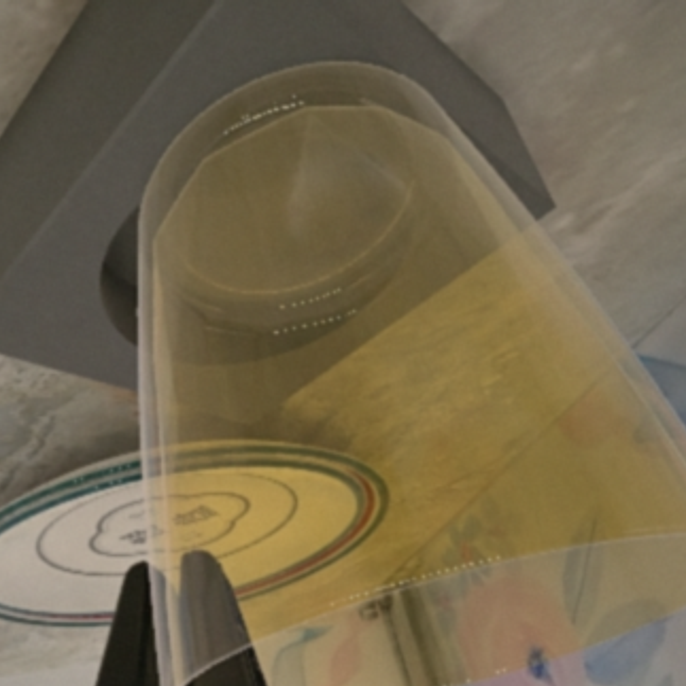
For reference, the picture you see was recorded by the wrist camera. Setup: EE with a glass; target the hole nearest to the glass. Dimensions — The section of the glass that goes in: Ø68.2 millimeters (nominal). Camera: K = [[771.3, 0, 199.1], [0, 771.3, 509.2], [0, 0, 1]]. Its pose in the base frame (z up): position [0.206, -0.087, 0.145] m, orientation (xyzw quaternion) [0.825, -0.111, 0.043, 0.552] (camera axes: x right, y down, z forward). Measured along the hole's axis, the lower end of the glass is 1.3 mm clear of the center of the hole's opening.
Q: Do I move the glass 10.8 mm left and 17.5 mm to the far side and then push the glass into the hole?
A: Yes. It's already straight, so go ahead.
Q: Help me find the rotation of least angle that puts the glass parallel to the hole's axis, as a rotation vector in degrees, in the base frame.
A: [1, 0, 0]
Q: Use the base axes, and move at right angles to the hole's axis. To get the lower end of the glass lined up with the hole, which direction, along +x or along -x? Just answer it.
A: -x
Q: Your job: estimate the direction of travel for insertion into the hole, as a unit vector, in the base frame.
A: [0.00, 0.00, -1.00]
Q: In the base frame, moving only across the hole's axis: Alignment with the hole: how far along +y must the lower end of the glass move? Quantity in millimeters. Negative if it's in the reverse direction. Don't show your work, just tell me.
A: -18.9
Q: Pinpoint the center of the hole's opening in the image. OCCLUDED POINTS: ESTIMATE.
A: (257, 272)
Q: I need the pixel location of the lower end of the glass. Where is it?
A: (292, 204)
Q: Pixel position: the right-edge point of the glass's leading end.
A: (447, 146)
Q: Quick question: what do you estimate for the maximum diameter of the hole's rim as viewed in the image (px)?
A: 325 px
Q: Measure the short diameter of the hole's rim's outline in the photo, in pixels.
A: 208 px
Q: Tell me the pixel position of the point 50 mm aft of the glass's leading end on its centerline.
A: (363, 419)
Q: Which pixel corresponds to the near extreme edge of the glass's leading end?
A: (258, 72)
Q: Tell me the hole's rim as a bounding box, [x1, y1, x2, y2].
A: [99, 138, 412, 364]
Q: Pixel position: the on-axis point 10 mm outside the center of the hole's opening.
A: (267, 308)
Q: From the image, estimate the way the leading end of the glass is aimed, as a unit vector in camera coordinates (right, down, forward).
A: [-0.20, -0.89, 0.41]
